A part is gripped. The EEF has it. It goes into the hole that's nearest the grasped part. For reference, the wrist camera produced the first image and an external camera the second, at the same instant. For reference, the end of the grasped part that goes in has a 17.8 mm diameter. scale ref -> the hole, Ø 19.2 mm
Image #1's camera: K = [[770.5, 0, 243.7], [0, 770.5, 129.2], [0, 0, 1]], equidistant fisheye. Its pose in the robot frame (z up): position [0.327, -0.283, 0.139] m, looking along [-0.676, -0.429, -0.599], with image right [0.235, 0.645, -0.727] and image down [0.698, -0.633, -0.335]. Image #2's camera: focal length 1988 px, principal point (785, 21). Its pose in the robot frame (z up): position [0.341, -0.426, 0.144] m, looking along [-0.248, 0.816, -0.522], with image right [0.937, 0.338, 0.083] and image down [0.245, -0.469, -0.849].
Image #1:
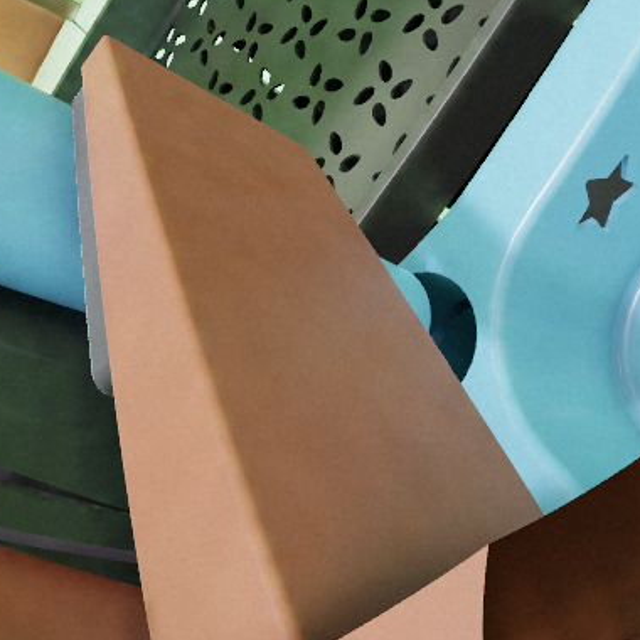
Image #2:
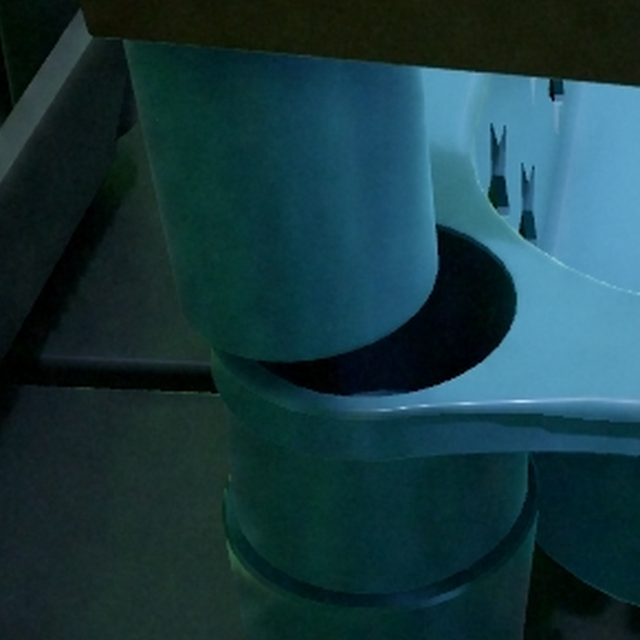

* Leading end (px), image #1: (384, 328)
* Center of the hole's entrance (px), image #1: (415, 340)
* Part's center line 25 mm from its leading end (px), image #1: (251, 280)
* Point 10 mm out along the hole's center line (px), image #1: (371, 330)
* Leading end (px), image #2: (312, 290)
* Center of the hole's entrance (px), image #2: (377, 300)
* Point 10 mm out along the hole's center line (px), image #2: (373, 186)
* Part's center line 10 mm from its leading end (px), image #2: (294, 171)
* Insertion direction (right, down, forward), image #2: [-0.08, 0.85, 0.52]
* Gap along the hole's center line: 1.8 mm
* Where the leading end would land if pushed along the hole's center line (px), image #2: (313, 310)
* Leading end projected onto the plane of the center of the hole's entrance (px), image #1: (391, 330)
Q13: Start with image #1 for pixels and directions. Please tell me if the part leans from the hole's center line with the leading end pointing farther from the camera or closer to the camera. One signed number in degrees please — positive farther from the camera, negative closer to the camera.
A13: -3
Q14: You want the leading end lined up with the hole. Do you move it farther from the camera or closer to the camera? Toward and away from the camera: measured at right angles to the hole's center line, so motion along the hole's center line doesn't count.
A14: Closer
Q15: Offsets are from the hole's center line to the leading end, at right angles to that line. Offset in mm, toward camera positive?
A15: -4.4 mm
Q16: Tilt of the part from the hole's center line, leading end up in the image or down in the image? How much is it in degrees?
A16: 4° down
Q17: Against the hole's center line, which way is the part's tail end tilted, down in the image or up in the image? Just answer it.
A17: Up
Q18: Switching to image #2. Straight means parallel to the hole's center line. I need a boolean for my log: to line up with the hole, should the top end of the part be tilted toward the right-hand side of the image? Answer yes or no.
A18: yes
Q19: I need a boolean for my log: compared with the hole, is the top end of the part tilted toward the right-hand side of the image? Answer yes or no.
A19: no
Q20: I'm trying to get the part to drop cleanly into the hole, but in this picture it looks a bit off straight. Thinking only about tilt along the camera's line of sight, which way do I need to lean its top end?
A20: Toward the camera
